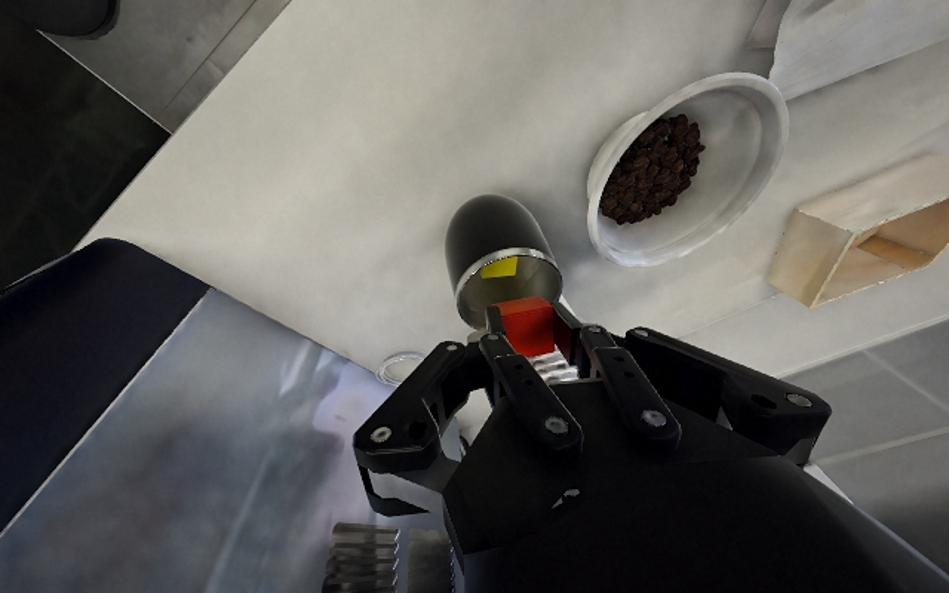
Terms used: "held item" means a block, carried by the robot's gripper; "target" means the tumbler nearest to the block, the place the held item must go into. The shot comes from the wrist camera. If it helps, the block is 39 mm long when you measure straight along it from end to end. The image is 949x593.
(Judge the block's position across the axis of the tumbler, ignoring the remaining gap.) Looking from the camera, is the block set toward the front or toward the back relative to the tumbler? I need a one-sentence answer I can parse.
It is set toward the back.
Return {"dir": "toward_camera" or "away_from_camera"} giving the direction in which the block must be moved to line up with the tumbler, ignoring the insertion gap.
{"dir": "toward_camera"}
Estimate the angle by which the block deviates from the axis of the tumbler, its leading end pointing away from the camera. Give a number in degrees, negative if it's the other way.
+28.3
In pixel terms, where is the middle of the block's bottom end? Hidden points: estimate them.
(515, 318)
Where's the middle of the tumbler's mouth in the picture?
(510, 299)
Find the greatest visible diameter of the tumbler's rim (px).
105
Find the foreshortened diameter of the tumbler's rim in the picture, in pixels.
73
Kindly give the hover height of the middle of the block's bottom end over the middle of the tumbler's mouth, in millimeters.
11.6
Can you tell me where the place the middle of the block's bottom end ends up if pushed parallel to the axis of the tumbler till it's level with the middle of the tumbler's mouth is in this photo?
(511, 307)
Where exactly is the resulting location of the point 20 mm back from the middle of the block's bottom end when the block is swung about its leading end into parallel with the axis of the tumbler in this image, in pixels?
(522, 340)
